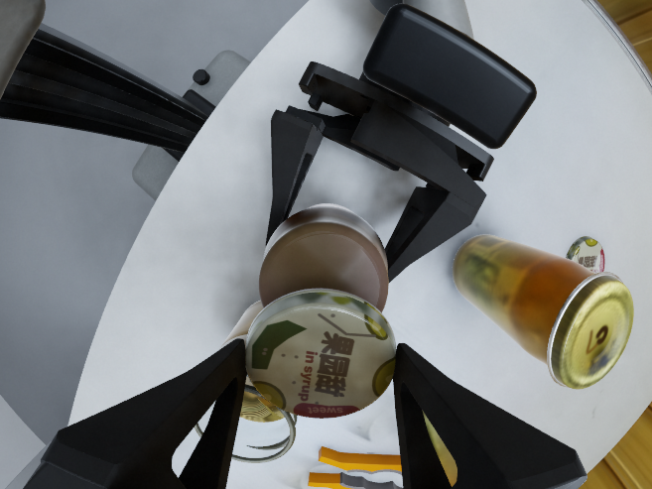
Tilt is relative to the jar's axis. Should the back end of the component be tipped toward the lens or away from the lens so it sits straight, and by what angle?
Toward the lens, 8.9°

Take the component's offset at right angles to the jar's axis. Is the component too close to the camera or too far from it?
Too far
